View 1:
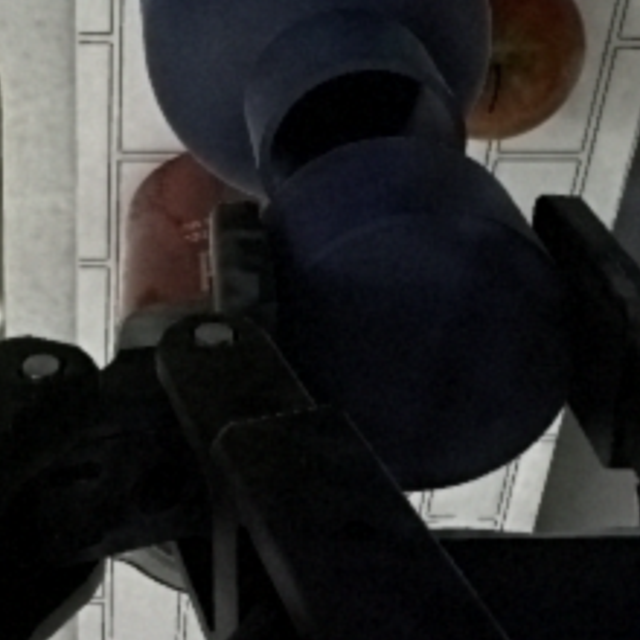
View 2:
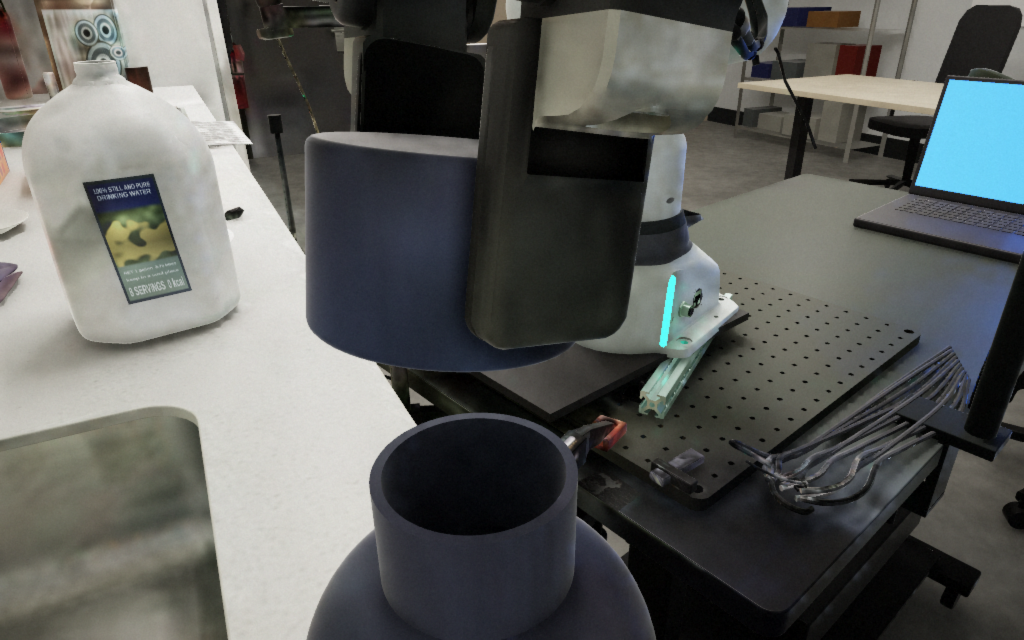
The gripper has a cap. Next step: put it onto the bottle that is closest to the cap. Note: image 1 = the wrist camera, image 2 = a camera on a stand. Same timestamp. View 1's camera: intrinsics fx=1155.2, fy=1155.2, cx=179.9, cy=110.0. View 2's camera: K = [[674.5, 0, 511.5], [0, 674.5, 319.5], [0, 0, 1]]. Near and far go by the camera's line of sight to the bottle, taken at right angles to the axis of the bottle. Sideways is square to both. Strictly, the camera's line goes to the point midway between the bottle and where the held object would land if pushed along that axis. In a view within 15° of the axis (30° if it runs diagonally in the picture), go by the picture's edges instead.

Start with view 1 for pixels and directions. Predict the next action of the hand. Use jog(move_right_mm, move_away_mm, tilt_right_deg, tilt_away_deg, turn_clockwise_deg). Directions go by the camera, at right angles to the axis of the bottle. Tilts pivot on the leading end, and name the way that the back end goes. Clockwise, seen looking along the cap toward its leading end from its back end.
jog(3.1, -1.8, 0, 9, 0)

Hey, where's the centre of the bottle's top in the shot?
(362, 154)

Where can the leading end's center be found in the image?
(385, 264)

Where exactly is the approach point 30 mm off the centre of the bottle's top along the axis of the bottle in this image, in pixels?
(404, 254)

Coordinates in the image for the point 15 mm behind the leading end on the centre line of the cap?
(403, 313)

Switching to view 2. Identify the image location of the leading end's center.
(445, 322)

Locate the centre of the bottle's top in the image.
(474, 469)

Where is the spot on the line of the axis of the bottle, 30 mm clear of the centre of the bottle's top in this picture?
(467, 314)

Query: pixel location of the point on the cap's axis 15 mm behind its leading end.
(451, 229)

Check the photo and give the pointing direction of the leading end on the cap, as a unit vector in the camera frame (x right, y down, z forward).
[-0.09, 0.95, 0.31]

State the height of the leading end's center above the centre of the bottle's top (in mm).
28.4

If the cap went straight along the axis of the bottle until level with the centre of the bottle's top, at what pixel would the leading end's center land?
(454, 468)

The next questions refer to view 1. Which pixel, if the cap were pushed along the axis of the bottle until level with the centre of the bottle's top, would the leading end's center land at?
(349, 168)
